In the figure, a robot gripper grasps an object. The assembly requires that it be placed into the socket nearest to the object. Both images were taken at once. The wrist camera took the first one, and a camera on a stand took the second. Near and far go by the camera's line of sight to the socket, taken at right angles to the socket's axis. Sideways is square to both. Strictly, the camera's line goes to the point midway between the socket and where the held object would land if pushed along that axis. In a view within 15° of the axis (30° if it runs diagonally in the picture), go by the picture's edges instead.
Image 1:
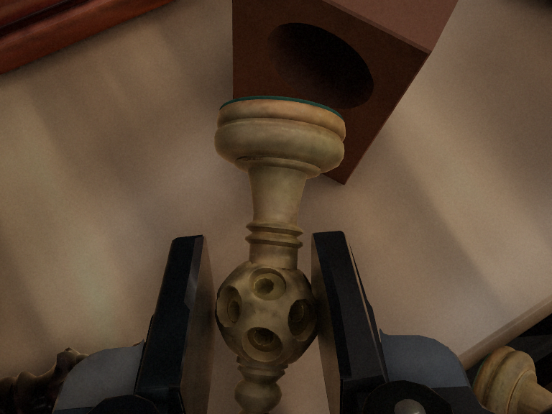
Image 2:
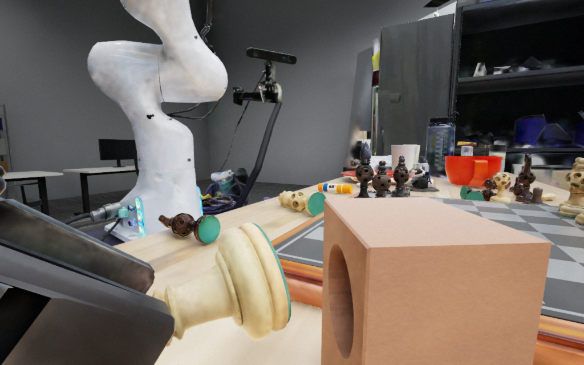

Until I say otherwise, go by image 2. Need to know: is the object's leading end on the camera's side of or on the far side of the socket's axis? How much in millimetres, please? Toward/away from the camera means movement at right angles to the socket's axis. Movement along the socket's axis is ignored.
camera's side, 3.7 mm
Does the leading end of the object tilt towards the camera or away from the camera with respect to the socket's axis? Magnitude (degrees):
away, 16.7 deg
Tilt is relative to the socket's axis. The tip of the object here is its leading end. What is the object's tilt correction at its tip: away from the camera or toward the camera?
The tip needs 16.7° toward the camera.
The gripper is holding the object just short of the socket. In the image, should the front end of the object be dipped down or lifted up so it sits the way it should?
down
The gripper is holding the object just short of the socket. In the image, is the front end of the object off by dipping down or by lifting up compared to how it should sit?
up
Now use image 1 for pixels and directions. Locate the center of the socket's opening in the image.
(318, 69)
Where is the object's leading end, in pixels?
(281, 116)
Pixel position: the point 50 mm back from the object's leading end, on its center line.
(261, 353)
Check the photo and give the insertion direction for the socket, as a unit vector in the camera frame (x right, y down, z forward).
[0.47, -0.84, 0.28]
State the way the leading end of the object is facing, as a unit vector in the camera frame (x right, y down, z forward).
[0.08, -0.99, 0.12]
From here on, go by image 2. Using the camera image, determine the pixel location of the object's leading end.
(268, 271)
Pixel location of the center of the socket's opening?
(338, 297)
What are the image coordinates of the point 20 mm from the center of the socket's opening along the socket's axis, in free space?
(267, 300)
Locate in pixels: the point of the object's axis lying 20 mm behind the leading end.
(193, 302)
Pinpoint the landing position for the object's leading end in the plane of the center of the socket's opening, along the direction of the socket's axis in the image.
(338, 269)
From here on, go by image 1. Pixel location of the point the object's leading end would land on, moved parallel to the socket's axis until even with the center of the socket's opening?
(322, 49)
